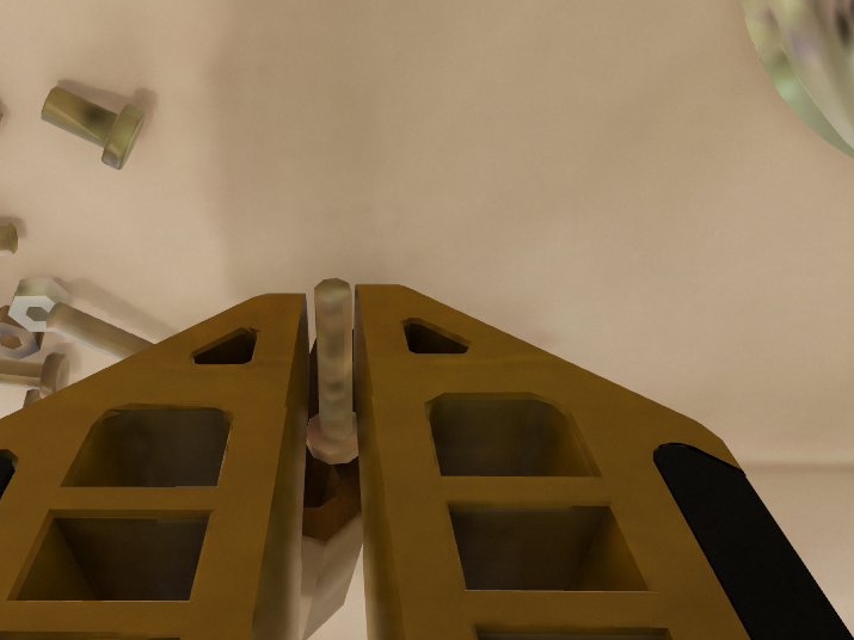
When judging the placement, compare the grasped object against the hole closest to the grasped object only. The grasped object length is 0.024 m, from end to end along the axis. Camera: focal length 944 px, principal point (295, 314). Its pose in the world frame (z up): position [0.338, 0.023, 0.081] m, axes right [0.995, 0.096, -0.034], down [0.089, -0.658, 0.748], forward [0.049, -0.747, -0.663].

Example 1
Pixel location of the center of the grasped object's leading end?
(336, 441)
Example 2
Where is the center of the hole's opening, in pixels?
(306, 478)
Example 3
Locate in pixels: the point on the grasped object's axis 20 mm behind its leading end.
(333, 312)
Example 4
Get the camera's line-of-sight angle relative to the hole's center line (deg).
32°
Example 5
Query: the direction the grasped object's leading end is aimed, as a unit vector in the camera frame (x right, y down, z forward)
[0.04, 0.74, 0.67]
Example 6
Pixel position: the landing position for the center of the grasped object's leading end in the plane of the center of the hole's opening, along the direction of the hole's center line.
(333, 455)
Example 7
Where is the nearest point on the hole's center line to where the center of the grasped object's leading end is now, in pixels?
(309, 465)
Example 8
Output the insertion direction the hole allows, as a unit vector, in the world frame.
[0.00, -1.00, 0.00]
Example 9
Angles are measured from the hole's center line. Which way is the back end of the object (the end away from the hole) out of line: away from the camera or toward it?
Away from the camera
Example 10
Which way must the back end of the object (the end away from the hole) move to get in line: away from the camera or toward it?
Toward it
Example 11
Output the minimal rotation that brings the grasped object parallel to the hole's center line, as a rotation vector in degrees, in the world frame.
[6, 0, -8]
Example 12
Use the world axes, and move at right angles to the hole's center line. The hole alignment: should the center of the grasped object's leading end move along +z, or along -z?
+z
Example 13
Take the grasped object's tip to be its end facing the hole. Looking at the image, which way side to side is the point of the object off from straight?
Right
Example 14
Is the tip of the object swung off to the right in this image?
Yes.
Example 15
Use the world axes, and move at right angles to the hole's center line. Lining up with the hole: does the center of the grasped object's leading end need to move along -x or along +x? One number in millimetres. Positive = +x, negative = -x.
-3.1
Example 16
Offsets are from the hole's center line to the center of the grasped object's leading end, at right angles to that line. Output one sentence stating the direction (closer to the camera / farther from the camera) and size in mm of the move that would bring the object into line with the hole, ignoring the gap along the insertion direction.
Move it 3.9 mm closer to the camera.
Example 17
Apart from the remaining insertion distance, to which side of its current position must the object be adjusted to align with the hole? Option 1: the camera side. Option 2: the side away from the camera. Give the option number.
1
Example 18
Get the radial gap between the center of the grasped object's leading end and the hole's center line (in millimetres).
4.6 mm
